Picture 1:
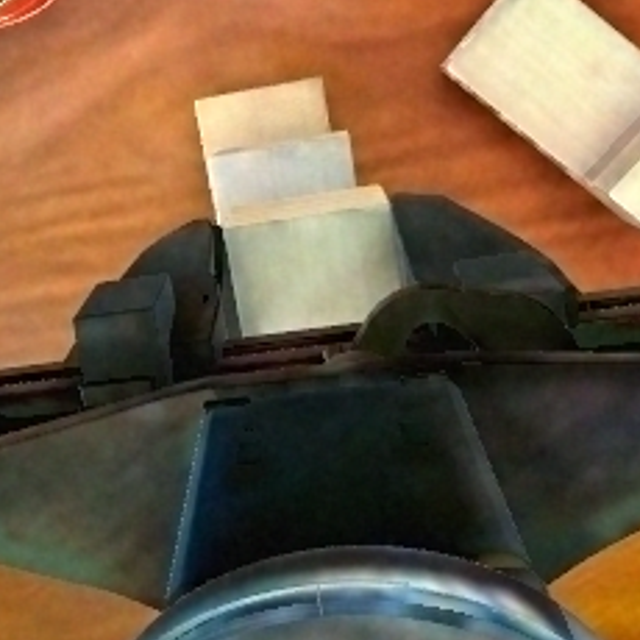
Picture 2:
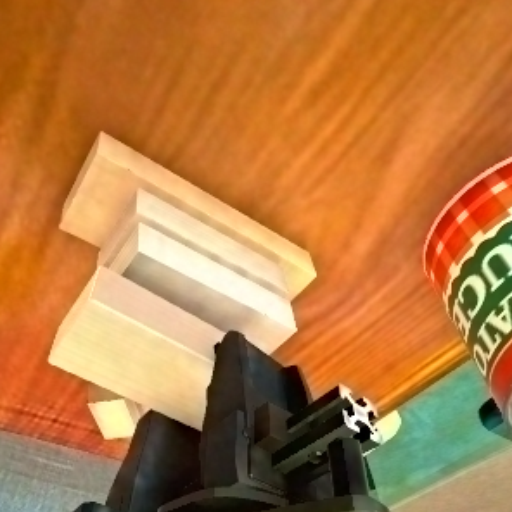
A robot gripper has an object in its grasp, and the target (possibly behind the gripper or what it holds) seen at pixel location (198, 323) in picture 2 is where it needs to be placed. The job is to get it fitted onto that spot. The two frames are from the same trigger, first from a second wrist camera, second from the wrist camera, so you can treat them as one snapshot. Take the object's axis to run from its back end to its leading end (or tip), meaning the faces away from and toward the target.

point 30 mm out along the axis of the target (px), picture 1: (291, 332)
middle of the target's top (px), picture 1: (300, 288)
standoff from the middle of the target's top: 9.8 mm
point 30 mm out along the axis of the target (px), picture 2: (203, 396)
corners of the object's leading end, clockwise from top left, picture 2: (100, 262), (275, 359), (218, 405), (57, 327)
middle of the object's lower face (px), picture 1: (326, 341)
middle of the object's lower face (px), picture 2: (167, 343)
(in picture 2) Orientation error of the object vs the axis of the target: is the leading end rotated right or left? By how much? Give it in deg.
6.4° right
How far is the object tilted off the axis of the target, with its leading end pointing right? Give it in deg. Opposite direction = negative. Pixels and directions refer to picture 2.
6.4
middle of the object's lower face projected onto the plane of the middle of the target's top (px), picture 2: (167, 321)
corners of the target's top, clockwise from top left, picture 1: (206, 155), (350, 133), (390, 416), (253, 430)
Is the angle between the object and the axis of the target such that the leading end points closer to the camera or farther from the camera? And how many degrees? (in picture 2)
1.3° farther
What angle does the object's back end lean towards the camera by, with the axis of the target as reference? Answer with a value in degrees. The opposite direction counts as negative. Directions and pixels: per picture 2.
1.3
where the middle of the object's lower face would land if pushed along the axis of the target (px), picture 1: (327, 326)
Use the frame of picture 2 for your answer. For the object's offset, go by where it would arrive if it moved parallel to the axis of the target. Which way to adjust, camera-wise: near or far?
Far.
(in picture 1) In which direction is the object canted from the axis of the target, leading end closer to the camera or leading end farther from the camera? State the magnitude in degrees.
5.1° closer
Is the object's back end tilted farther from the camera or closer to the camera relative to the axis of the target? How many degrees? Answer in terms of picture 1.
5.1° farther
